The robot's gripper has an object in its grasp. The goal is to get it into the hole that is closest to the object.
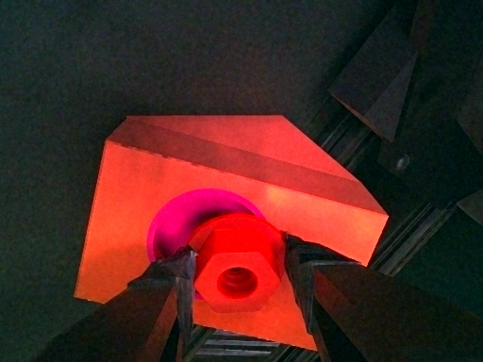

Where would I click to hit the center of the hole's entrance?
x=209, y=247

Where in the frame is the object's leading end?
x=235, y=256

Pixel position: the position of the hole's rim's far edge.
x=210, y=295

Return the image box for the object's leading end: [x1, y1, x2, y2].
[183, 212, 286, 295]

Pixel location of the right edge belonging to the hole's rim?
x=266, y=247

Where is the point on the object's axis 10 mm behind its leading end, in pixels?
x=236, y=276

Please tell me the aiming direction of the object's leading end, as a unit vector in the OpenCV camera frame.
[-0.05, -0.48, 0.88]

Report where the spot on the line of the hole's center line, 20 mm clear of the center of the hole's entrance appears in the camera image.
x=207, y=279

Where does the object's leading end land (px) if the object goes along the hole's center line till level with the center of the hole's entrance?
x=235, y=250

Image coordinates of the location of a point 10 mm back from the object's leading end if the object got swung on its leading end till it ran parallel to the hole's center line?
x=236, y=272

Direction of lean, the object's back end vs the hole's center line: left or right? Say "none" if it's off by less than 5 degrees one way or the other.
none

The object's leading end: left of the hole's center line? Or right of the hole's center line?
Right

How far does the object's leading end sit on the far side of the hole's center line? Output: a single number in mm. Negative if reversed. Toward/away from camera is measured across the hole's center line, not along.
+1.5

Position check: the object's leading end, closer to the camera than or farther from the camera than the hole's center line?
Farther

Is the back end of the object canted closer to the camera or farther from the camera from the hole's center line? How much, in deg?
Farther, 8.6 degrees

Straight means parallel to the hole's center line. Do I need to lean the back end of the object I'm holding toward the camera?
Yes.

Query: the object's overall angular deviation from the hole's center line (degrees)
8.7 degrees

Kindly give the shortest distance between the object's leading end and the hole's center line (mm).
8.7 mm
